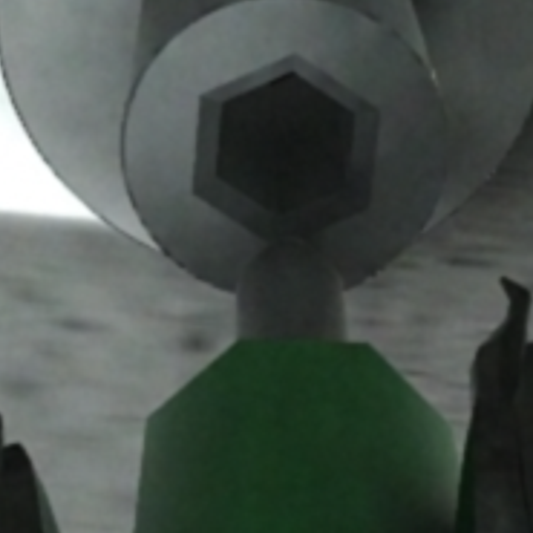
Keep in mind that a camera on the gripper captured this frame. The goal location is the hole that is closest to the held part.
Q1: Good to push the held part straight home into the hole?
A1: Not yet. Shift the held part 7.1 mm nearer to the camera. Then guide it straight in.
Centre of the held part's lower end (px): (288, 256)
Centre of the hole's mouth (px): (286, 152)
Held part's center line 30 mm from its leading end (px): (296, 458)
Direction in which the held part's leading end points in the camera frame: [-0.08, -0.37, 0.93]
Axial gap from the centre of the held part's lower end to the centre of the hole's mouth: 0.9 mm
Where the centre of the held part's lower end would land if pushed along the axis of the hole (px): (288, 251)
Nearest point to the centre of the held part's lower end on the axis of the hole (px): (286, 157)
